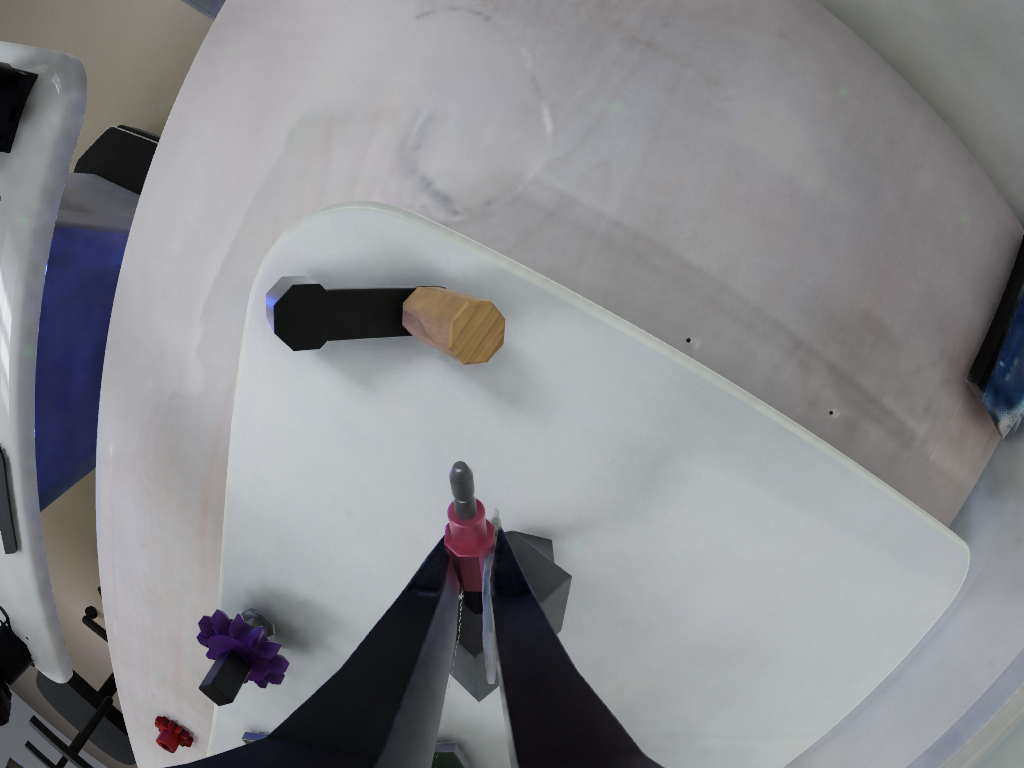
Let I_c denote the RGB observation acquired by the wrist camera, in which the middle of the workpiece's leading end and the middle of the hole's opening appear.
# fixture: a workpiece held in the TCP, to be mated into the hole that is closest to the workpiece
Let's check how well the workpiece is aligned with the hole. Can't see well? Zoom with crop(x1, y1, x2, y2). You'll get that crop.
crop(330, 440, 620, 730)
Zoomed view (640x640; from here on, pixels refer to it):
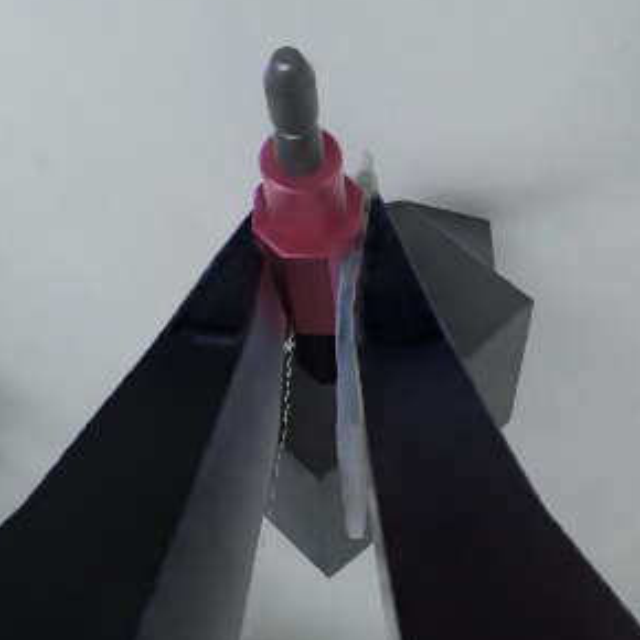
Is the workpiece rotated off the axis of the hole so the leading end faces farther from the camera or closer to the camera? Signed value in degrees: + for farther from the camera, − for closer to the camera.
11
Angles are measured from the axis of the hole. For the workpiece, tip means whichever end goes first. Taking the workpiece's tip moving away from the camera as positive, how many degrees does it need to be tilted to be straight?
-11°
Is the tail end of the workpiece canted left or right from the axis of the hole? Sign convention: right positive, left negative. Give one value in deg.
-2
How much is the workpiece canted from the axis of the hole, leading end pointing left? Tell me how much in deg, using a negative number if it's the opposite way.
-2
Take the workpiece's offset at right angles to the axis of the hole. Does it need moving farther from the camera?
Yes.
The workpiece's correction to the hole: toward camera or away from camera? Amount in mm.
Away from camera, 2.6 mm.
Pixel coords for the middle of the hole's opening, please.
(343, 340)
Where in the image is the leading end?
(320, 292)
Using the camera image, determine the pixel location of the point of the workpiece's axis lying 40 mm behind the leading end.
(289, 79)
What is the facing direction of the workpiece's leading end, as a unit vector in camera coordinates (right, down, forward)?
[0.00, 0.72, 0.70]
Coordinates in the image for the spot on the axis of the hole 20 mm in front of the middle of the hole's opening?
(339, 238)
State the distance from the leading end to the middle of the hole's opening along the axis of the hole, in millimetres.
14.0 mm
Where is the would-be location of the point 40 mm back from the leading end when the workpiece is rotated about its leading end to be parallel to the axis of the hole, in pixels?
(302, 5)
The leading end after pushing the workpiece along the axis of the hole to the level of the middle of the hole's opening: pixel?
(325, 359)
